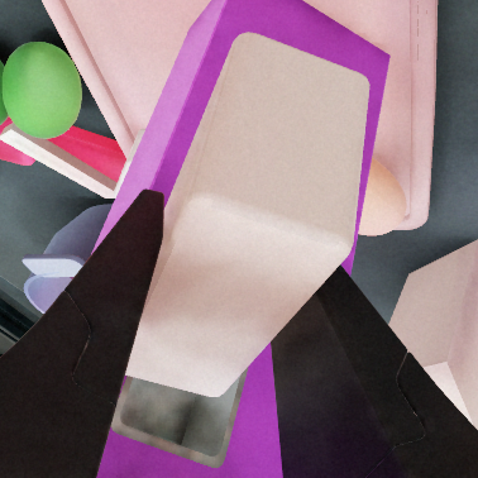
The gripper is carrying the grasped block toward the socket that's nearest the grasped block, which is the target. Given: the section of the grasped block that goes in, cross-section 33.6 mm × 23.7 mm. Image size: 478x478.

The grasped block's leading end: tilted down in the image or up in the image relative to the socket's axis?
down

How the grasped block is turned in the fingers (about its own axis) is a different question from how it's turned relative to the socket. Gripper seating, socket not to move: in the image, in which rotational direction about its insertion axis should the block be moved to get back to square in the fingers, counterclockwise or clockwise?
Counterclockwise

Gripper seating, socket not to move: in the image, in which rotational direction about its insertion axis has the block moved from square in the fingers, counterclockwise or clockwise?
Clockwise

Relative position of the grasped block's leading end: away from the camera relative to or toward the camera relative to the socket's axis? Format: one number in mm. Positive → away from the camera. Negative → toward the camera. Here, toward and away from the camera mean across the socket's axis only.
-6.1

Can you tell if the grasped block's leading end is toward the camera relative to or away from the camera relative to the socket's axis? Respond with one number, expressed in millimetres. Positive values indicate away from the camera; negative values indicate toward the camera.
-6.1

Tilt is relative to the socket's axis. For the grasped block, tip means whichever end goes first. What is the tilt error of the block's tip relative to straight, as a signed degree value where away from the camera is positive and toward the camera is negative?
+6°

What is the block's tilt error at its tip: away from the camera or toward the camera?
The tip is off by 6° away from the camera.

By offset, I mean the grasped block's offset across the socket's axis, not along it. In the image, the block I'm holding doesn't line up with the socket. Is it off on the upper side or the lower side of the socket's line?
upper

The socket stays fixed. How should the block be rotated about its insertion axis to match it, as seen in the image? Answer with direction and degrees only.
clockwise 3 degrees

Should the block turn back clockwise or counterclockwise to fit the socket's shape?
clockwise
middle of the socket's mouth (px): (192, 365)
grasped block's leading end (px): (185, 313)
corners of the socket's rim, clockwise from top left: (168, 276), (255, 317), (217, 461), (117, 421)
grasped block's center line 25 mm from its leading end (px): (214, 265)
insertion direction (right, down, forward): [-0.49, 0.44, 0.76]
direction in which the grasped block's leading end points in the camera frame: [-0.31, 0.58, 0.75]
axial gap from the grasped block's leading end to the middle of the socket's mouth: 19.0 mm
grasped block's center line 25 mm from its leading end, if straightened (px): (237, 284)
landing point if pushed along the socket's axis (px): (153, 331)
